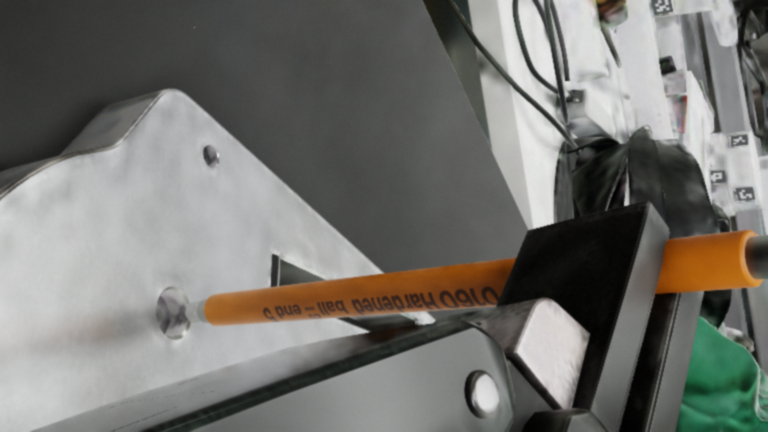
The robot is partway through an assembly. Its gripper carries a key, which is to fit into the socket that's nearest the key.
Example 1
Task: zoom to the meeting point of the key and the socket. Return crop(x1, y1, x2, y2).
crop(130, 240, 300, 410)
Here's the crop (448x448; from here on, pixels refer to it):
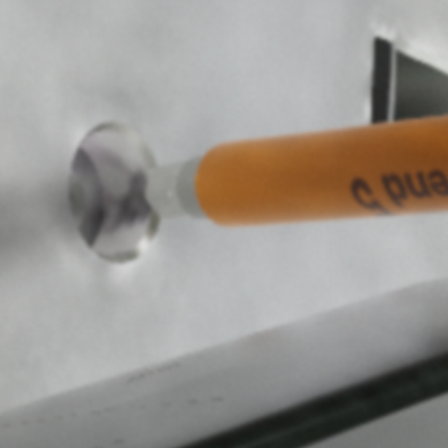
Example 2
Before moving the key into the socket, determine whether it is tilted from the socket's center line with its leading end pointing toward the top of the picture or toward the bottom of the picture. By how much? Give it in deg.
up, 1.1 degrees
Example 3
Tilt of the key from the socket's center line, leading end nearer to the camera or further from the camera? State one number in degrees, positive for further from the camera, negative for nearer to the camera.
20.1
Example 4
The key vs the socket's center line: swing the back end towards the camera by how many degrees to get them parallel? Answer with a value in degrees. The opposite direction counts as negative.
-20.1
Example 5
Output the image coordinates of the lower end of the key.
[163, 191]
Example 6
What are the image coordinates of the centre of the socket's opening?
[116, 192]
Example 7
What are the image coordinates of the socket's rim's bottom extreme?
[124, 256]
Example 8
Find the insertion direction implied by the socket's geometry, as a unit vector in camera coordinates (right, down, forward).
[-0.88, 0.16, 0.44]
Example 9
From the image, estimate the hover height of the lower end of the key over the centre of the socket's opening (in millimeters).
5.0 mm
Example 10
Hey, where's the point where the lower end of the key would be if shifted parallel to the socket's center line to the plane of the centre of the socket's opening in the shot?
[121, 197]
